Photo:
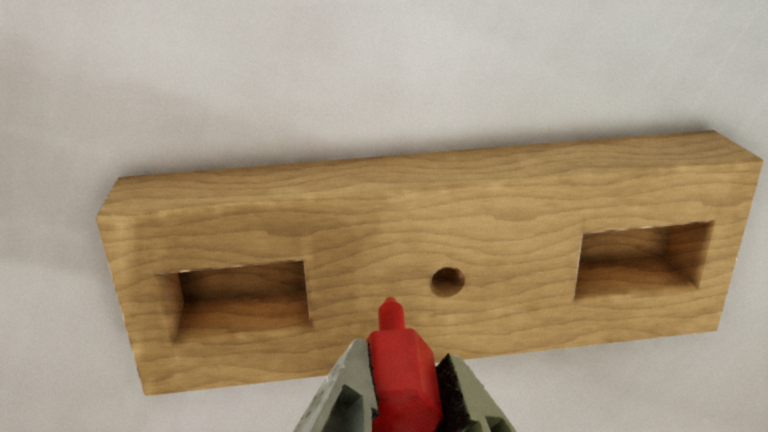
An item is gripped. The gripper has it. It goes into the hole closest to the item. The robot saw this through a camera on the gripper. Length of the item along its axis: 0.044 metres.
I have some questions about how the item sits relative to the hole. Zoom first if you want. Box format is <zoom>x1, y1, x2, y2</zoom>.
<zoom>250, 142, 540, 432</zoom>
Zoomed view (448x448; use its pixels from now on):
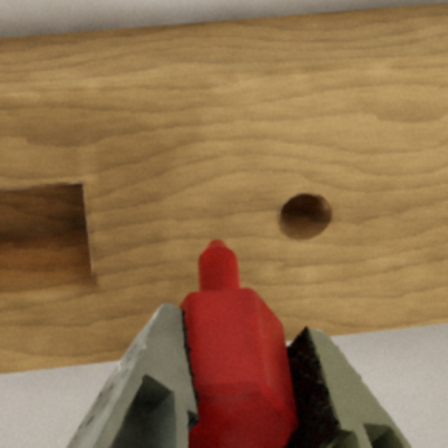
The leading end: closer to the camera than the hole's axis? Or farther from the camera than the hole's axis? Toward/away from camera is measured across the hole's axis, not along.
Closer
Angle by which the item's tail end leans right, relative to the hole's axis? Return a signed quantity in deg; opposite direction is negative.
-5
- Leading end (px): (216, 246)
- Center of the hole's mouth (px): (304, 216)
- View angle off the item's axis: 36 degrees
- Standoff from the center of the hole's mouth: 14.4 mm
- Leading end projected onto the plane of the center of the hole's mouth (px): (205, 202)
